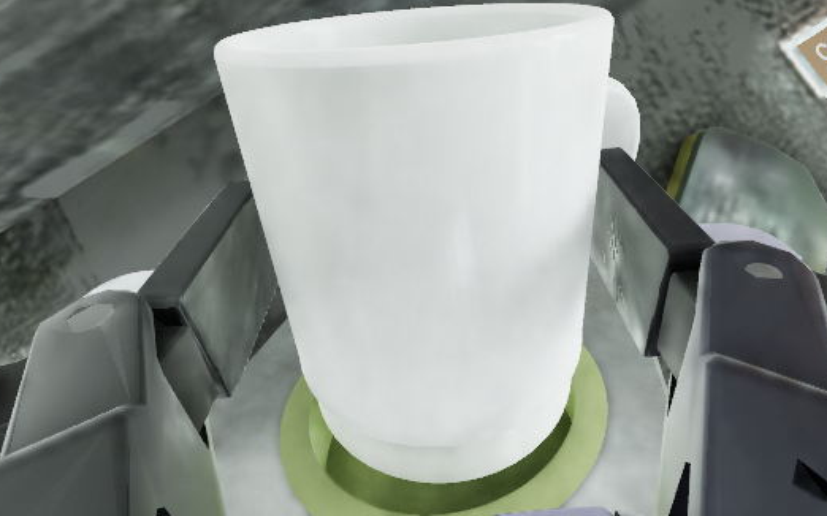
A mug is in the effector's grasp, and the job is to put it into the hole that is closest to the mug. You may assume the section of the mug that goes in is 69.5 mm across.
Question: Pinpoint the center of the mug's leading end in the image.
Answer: (442, 362)

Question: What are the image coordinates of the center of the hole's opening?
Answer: (439, 384)

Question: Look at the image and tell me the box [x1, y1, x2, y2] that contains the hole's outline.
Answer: [309, 308, 575, 514]

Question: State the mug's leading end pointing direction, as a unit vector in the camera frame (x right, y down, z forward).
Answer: [0.07, 0.89, 0.45]

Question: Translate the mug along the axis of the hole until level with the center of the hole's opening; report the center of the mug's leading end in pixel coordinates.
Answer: (445, 381)

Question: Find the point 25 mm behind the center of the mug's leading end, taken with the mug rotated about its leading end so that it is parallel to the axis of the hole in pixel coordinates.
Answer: (429, 282)

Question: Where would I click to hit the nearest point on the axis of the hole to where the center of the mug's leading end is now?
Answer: (436, 365)

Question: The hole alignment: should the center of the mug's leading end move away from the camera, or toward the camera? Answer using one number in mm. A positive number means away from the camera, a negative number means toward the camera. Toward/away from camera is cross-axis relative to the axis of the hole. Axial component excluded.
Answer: -1

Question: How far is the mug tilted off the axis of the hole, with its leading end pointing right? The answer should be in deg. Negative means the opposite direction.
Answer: -3

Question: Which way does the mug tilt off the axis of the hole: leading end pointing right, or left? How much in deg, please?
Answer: 3 degrees left

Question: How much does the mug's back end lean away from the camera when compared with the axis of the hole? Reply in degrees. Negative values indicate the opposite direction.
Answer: -7

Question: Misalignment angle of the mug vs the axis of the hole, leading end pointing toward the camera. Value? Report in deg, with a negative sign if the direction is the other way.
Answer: -7
